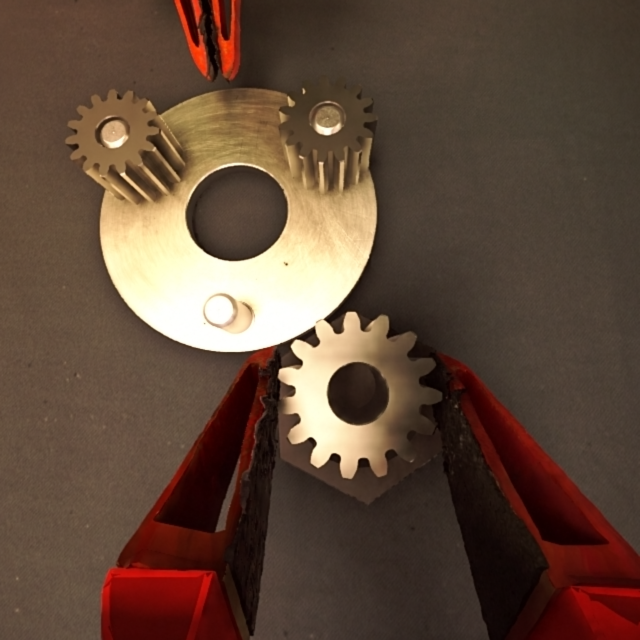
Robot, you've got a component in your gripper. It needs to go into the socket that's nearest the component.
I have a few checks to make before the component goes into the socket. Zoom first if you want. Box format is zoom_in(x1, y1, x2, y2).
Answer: zoom_in(210, 240, 520, 550)
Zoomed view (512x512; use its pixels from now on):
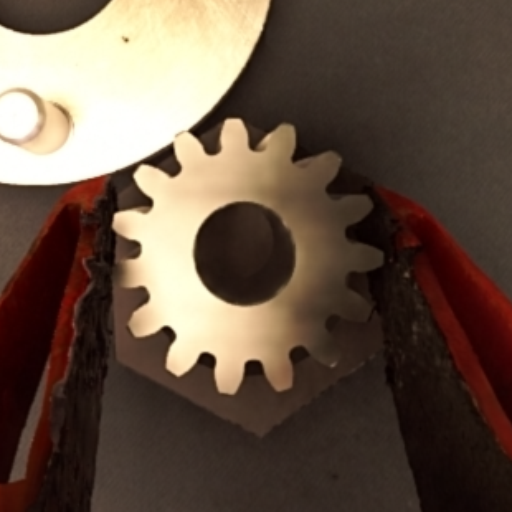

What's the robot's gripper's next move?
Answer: Tilt the component's rear end 3° up in the image, pivoting on its leading end. Shift the component 3.1 mm right and 6.9 mm down in the image. Then slide it straight in.

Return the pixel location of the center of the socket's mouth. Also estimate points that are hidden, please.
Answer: (245, 269)

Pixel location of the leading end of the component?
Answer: (234, 239)

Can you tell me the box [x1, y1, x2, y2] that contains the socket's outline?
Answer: [145, 167, 349, 375]

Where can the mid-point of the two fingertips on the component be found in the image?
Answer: (237, 212)

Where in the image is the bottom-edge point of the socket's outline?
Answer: (247, 377)

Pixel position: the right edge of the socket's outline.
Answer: (349, 269)

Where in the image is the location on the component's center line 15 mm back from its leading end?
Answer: (239, 246)

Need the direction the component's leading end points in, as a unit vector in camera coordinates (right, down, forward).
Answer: [0.04, 0.10, 0.99]

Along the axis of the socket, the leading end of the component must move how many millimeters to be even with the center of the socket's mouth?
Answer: Can't tell exactly when looking along the axis: probably 7 to 21 mm. A look from the side would settle it.

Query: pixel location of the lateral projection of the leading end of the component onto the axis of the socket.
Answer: (250, 275)

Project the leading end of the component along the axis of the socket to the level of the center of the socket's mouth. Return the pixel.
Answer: (231, 237)

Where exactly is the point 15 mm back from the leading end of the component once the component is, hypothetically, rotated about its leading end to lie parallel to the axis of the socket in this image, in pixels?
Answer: (239, 242)
